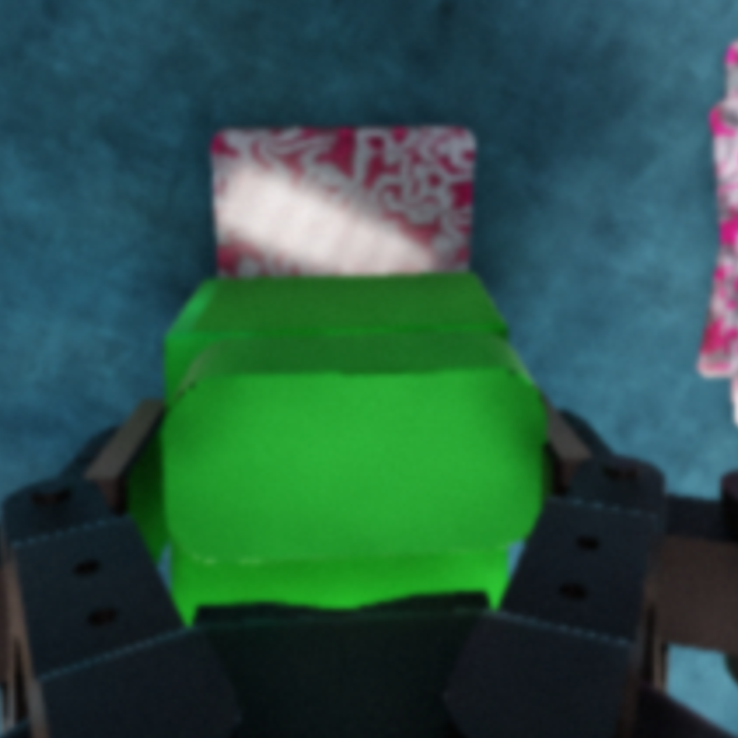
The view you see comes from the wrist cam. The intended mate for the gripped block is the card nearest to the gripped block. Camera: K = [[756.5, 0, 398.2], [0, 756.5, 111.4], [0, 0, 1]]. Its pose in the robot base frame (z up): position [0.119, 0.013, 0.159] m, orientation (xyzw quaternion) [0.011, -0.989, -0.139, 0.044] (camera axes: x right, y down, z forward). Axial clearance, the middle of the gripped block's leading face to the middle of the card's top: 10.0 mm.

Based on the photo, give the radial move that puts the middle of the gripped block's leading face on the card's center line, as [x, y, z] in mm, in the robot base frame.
[-0.5, -20.5, 0.0]

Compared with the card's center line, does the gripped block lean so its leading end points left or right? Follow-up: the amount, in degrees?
1° right

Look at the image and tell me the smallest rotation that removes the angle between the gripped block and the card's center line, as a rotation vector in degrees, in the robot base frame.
[-13, -1, 0]

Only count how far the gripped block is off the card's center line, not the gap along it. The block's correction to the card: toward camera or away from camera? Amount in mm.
Toward camera, 20.4 mm.

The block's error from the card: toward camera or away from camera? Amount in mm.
Away from camera, 20.4 mm.

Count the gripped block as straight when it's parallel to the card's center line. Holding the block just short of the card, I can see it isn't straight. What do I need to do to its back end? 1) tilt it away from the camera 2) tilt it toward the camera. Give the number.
1

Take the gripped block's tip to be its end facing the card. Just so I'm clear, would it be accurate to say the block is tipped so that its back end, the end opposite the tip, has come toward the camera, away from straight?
Yes

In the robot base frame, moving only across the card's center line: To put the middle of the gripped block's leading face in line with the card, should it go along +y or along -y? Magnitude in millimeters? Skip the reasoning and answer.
20.5 mm -y

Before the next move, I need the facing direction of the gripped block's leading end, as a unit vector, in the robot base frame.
[-0.02, 0.22, -0.98]

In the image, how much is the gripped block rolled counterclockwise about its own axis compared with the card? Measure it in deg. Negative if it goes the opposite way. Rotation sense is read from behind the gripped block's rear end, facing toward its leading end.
1

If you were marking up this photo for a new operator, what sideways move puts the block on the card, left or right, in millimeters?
Right, 1.2 mm
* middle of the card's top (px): x=345, y=307
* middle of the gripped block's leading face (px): x=342, y=411
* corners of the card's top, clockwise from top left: x=209, y=128, x=476, y=126, x=460, y=460, x=227, y=470
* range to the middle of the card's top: 18.2 cm
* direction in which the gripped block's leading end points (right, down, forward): [-0.07, -0.06, 1.00]
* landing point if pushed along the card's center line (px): x=342, y=383
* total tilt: 13°
